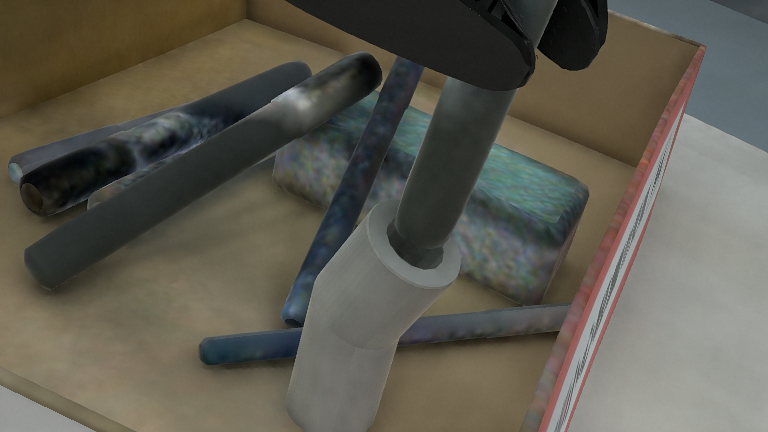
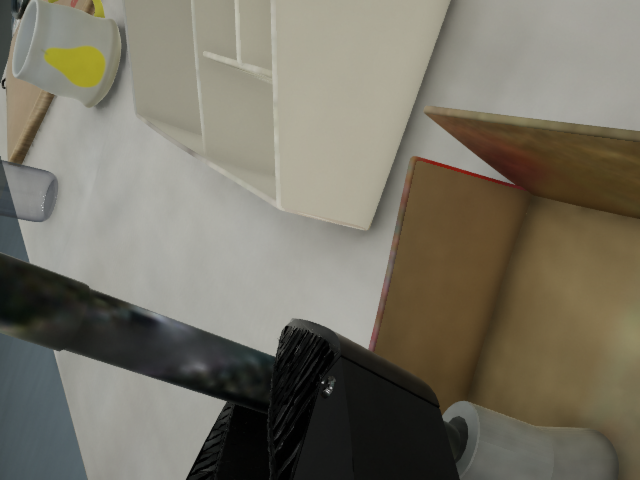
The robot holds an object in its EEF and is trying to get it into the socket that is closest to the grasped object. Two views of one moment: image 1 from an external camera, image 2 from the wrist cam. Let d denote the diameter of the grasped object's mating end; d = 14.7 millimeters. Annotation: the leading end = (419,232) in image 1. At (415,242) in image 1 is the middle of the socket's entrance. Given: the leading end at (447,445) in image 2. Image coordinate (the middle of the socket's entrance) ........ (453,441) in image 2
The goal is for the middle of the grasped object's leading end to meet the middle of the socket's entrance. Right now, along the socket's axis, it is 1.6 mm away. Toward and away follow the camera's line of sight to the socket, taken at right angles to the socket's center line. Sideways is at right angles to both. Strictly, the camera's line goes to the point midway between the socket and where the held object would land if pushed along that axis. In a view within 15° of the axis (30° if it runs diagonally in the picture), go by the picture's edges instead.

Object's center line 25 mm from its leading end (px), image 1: (452,154)
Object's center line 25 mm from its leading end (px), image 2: (388,425)
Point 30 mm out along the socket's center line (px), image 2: (369,412)
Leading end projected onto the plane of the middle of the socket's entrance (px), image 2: (451,447)
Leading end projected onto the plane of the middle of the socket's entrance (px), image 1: (416,236)

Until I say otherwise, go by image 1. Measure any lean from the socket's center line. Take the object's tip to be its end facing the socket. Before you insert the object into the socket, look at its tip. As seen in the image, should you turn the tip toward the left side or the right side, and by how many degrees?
The left side, 14 degrees

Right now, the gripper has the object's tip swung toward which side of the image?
Right

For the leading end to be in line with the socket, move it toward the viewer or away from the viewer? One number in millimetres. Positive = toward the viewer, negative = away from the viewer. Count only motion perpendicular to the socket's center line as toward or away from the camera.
+1.8

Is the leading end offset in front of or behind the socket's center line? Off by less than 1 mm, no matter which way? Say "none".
Behind

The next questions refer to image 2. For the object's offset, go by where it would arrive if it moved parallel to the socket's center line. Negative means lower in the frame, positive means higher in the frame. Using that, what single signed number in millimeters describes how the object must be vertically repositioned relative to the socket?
+2.0 mm
